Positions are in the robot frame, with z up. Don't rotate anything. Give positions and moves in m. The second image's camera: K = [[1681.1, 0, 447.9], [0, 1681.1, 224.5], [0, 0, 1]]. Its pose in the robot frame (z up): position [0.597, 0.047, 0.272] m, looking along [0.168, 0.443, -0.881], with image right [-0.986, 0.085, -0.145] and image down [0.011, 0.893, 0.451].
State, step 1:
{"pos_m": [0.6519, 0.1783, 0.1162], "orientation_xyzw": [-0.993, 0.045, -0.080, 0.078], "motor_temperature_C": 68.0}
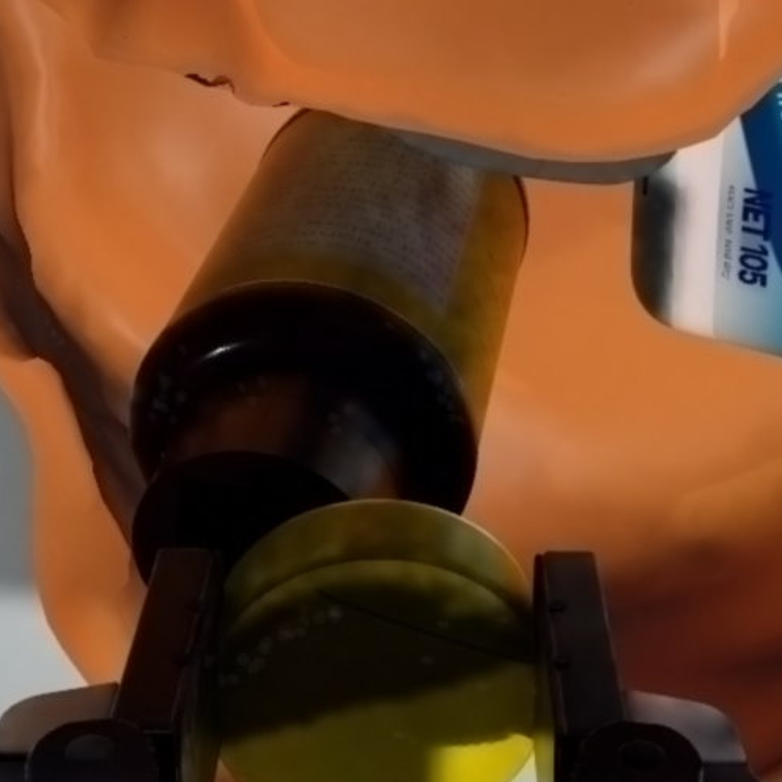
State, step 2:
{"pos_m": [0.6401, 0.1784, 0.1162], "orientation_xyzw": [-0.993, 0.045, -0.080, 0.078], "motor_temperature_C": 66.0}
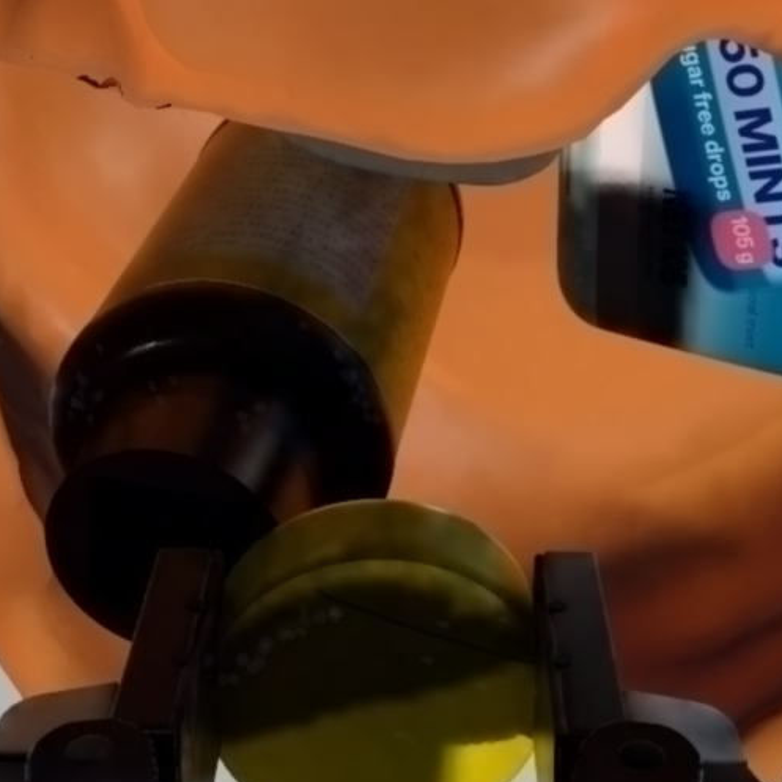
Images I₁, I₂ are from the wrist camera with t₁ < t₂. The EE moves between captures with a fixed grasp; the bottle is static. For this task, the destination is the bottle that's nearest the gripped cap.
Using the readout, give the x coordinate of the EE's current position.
0.6401 m
